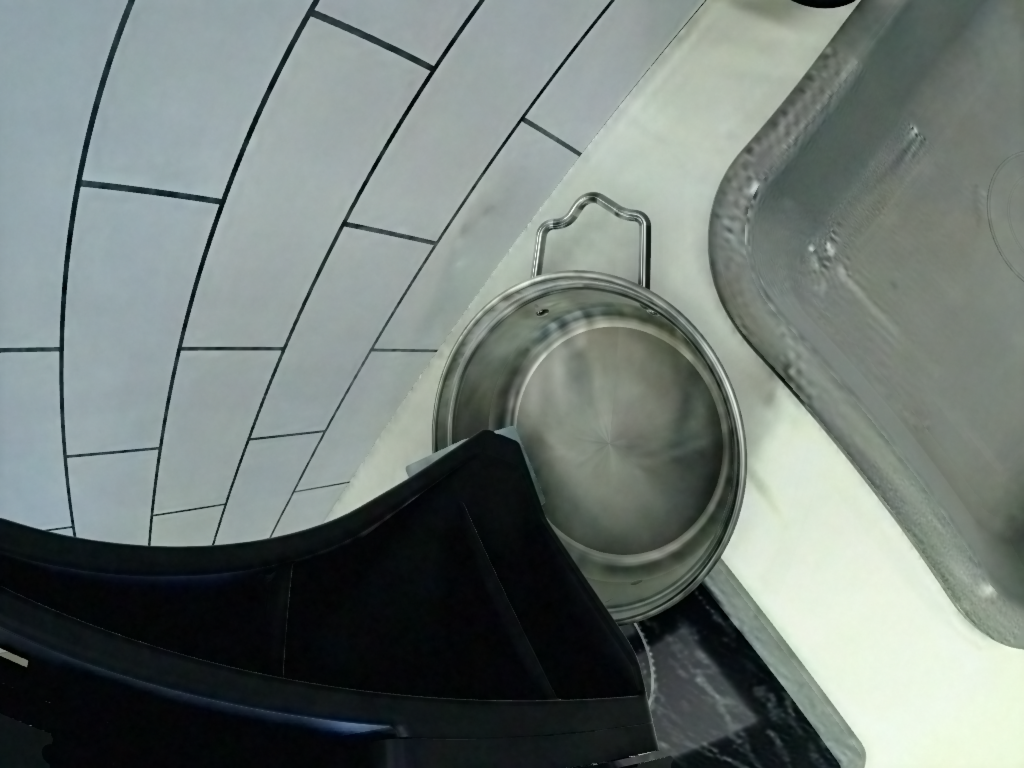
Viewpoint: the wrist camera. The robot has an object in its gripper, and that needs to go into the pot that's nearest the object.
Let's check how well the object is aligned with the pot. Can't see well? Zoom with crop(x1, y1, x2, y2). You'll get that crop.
crop(180, 40, 780, 640)
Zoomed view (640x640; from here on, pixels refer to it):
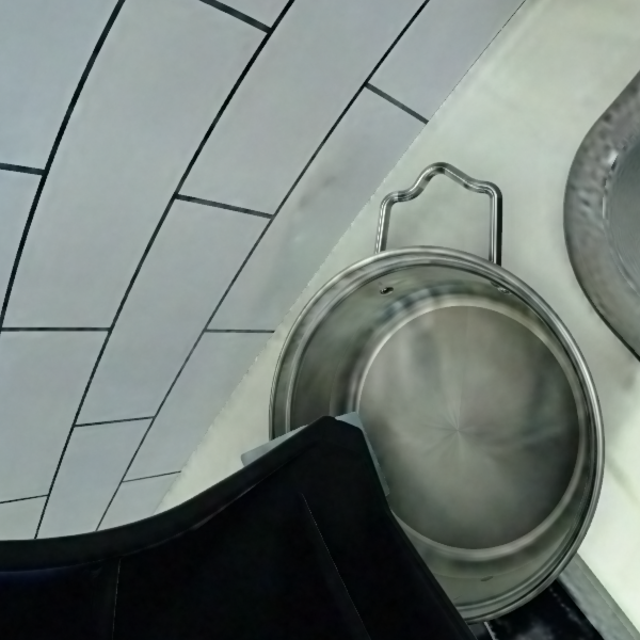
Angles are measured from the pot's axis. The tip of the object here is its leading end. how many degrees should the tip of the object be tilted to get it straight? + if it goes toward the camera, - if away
+2°
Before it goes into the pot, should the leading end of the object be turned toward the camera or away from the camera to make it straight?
toward
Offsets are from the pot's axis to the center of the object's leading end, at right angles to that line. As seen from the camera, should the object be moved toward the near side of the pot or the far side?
near
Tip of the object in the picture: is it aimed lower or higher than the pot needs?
higher
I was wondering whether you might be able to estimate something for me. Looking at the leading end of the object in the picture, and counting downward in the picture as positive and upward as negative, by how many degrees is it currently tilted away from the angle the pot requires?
-5°
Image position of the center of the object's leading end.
(341, 464)
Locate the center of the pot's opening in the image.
(405, 445)
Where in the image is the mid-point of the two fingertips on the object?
(307, 452)
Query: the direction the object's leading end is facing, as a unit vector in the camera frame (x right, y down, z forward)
[0.56, -0.10, 0.82]
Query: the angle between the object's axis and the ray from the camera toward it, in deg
39°
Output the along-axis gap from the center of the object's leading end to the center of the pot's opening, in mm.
2.3 mm
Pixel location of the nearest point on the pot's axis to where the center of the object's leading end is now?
(400, 446)
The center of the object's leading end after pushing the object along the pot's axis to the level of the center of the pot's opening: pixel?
(346, 463)
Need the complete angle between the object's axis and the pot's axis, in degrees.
5°
